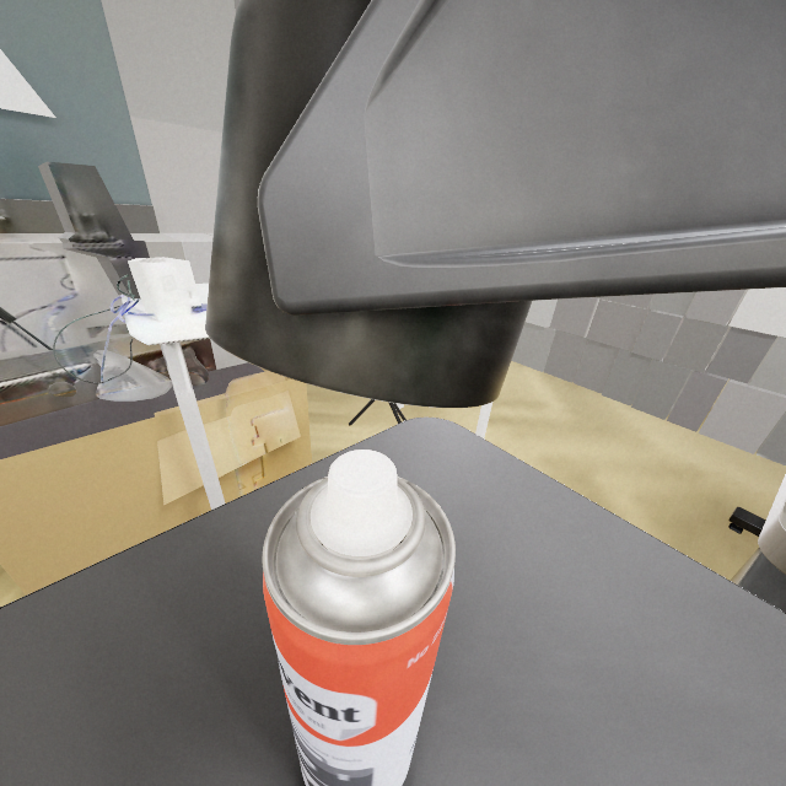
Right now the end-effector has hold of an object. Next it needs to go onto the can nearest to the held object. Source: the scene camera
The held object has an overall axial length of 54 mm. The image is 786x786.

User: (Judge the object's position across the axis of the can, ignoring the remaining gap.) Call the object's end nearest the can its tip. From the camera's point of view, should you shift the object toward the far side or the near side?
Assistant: The far side
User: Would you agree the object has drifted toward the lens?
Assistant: Yes
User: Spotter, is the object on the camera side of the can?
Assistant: Yes
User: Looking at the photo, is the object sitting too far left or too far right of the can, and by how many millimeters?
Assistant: Too far left, 1 mm
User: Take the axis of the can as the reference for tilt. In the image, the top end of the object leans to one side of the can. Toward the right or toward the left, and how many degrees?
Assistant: Toward the right, 11°
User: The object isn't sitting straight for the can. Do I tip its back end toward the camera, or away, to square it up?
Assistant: Toward
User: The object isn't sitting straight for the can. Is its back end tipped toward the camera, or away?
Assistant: Away
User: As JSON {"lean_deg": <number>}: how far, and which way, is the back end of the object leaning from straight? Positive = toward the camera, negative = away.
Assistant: {"lean_deg": -10}
